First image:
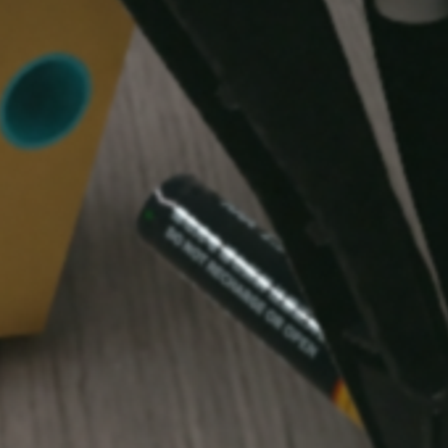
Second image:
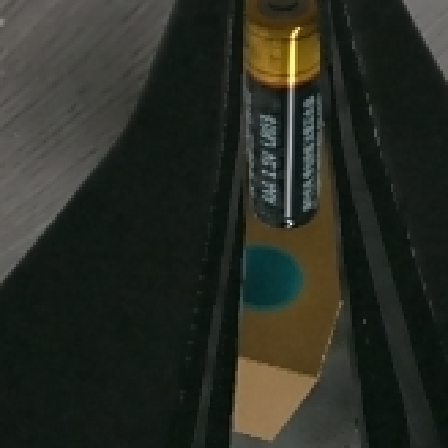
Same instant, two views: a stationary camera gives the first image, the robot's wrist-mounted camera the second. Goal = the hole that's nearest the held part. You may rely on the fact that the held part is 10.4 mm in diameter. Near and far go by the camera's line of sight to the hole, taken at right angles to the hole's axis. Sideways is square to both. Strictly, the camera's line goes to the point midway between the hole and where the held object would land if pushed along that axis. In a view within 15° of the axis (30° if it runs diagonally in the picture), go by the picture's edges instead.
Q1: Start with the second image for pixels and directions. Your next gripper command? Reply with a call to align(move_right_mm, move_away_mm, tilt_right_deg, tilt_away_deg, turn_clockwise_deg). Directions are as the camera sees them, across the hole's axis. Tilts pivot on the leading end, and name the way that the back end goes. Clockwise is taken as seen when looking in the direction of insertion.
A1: align(0.7, 0.4, 12, -4, 0)

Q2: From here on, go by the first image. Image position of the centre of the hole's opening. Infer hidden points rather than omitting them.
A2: (45, 102)

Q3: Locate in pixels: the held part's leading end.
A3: (164, 205)

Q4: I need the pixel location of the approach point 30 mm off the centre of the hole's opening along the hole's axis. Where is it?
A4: (169, 218)

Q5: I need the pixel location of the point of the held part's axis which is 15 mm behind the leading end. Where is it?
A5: (251, 276)

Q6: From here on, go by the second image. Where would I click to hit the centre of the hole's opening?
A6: (262, 276)

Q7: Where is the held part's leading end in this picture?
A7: (285, 206)

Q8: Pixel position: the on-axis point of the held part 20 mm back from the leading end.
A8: (284, 125)

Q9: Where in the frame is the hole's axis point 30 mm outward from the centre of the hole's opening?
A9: (293, 198)

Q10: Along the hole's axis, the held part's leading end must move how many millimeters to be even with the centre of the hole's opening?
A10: 27.5 mm

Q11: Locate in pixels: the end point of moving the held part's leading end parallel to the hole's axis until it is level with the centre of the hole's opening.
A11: (257, 277)

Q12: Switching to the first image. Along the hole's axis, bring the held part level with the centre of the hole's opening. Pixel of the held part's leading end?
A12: (50, 99)
